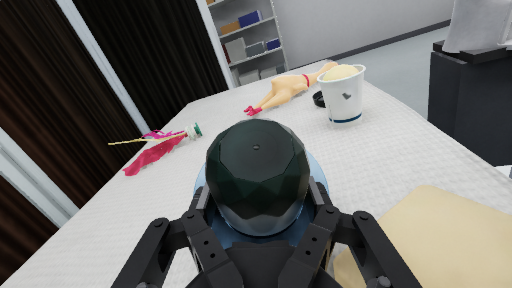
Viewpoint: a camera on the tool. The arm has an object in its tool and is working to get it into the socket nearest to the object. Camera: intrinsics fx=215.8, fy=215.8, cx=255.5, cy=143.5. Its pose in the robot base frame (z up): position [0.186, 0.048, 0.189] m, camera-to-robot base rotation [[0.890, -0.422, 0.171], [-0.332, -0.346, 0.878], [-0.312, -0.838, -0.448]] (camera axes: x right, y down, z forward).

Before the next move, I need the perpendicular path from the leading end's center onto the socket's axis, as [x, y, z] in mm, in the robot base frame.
[-0.3, -0.6, -0.5]

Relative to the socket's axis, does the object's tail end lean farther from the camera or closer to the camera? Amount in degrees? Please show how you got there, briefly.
Leading end at (259, 188)
50 mm back along its center line: (257, 160)
If it were straight, that would be at (257, 167)
The difference has a component of 7.2 px farther from the camera
At about 1.4 px/mm, that's 7.2 / 1.4 = 5.1 mm
Its tail end leans asin(5.1 / 50) = 6° that way, so its leading end points closer to the camera
Answer: farther, 6 deg

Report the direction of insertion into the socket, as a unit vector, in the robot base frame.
[0.00, 0.60, -0.80]

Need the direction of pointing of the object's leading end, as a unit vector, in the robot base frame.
[-0.04, 0.52, -0.85]

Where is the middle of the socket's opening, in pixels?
(260, 191)

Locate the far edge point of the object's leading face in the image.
(255, 151)

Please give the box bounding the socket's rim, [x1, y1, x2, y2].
[216, 151, 304, 238]

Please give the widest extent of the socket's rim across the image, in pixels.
88 px

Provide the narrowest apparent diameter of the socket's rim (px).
87 px

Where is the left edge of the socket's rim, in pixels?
(216, 196)

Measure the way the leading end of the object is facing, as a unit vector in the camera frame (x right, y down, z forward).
[0.05, 0.55, 0.83]

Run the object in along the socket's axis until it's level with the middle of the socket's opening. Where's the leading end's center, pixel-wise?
(260, 190)

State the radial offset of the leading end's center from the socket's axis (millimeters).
0.8 mm
